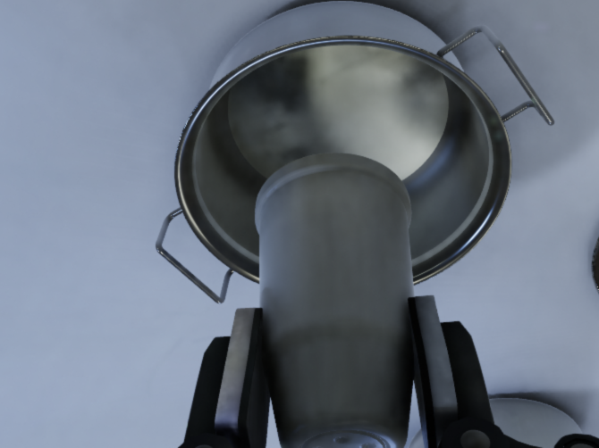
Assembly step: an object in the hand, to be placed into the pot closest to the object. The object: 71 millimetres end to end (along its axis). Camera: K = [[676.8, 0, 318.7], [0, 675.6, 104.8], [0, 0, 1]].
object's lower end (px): (332, 207)
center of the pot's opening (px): (343, 185)
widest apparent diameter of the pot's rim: 322 px
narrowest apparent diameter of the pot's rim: 250 px
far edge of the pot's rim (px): (349, 295)
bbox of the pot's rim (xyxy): [182, 44, 504, 294]
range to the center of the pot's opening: 20.3 cm
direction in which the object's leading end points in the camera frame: [-0.02, -0.62, 0.78]
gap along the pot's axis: 3.5 mm
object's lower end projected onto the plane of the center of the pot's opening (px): (332, 199)
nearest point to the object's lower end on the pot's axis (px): (343, 193)
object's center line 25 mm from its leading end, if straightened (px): (335, 269)

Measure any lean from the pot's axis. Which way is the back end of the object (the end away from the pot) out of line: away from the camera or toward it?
Away from the camera

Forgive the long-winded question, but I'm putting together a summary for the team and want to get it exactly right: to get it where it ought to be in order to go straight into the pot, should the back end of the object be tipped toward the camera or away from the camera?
Toward

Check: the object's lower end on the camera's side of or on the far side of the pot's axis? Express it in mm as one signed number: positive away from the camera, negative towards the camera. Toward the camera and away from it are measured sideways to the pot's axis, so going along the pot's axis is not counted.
5.2

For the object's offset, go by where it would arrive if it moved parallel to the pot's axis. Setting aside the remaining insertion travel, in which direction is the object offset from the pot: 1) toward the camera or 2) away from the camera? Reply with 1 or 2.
2
